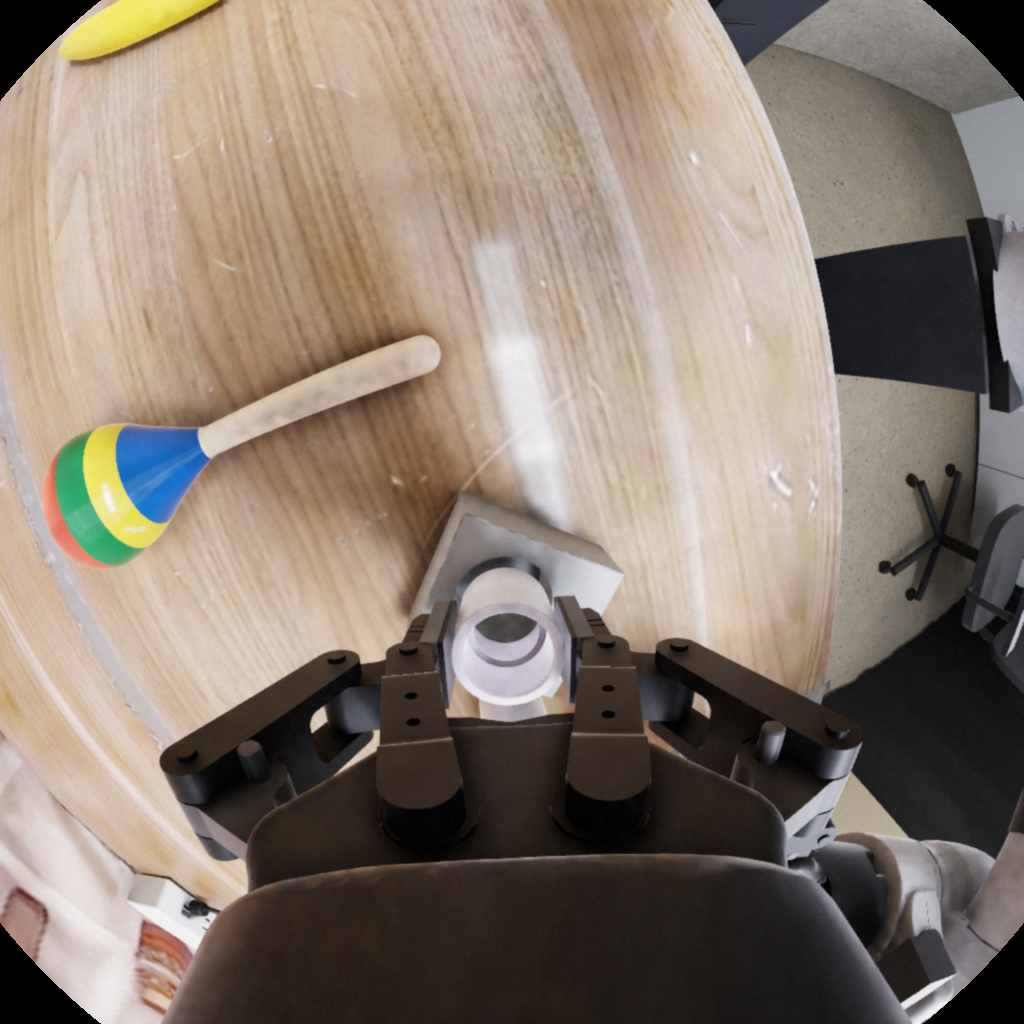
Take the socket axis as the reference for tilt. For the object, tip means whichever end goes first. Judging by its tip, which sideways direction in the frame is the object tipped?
Right
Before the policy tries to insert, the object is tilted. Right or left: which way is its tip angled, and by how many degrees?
Right, 3 degrees
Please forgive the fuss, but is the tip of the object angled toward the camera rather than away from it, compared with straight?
No
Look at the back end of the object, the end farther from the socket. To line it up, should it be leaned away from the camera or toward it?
Away
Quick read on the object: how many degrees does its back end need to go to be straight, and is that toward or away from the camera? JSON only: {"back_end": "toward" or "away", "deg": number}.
{"back_end": "away", "deg": 12}
